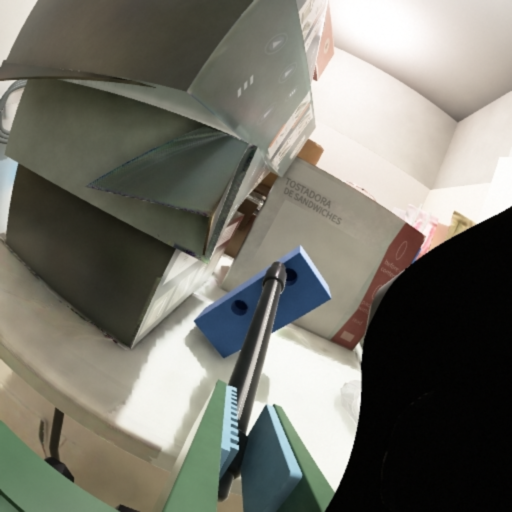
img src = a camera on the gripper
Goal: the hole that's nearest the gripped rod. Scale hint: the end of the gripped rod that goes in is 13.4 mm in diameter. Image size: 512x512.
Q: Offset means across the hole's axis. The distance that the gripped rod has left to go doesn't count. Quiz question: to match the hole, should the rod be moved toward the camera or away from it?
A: Away from it
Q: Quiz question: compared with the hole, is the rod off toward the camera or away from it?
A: Toward it
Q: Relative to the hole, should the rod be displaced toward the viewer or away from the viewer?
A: Away from the viewer
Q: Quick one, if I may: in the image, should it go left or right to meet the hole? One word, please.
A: right
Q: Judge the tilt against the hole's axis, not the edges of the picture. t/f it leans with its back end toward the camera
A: false
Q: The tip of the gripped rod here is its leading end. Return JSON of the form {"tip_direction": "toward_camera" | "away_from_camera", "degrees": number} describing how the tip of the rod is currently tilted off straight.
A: {"tip_direction": "toward_camera", "degrees": 7.2}
